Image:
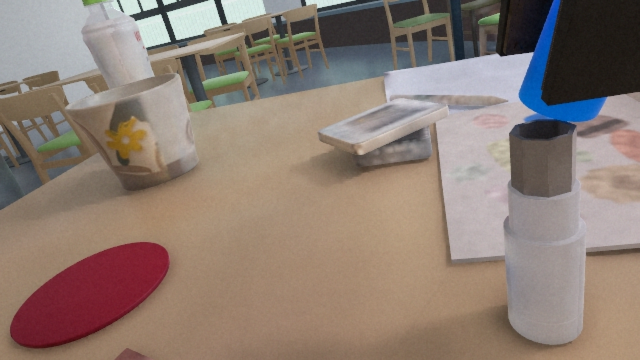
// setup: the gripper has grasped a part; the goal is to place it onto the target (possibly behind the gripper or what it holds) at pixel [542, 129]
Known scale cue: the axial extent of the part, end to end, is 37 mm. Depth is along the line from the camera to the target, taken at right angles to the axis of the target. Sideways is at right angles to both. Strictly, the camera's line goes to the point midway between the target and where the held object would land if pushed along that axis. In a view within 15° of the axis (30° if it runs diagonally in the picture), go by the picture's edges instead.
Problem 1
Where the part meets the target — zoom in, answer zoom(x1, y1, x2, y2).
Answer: zoom(470, 30, 640, 200)
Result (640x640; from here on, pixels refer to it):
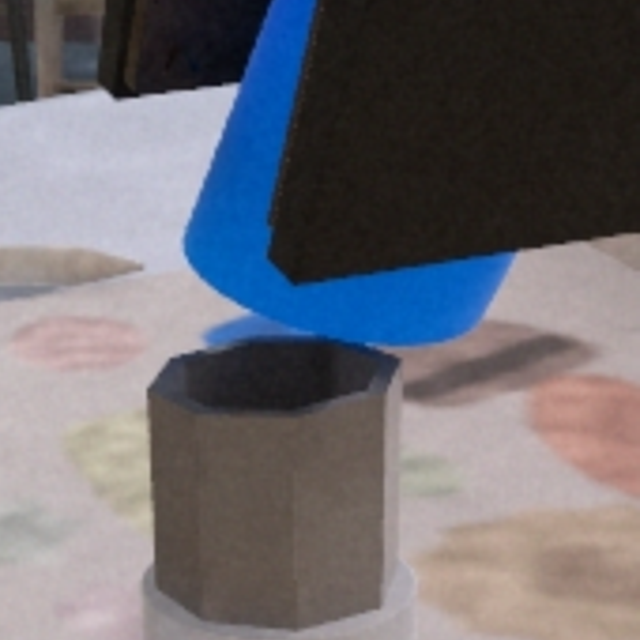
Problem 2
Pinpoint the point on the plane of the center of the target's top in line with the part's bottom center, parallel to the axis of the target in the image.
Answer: (327, 326)
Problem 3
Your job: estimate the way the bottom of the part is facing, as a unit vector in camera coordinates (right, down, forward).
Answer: [-0.04, 0.77, 0.64]
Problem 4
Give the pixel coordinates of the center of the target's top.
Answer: (271, 374)
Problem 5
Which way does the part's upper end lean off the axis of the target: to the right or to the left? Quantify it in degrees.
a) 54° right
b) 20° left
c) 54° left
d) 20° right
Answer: d
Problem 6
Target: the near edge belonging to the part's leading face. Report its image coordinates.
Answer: (323, 338)
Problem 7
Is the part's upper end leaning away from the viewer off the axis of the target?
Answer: no
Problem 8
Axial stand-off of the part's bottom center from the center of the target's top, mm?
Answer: 4.8 mm
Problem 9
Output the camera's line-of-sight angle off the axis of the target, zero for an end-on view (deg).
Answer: 68°
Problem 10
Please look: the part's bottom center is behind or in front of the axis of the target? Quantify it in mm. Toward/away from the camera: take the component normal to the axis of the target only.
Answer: behind, 10.6 mm
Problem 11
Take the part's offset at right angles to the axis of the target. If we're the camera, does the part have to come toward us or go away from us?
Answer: toward us
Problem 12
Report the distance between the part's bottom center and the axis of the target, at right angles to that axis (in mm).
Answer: 11.4 mm
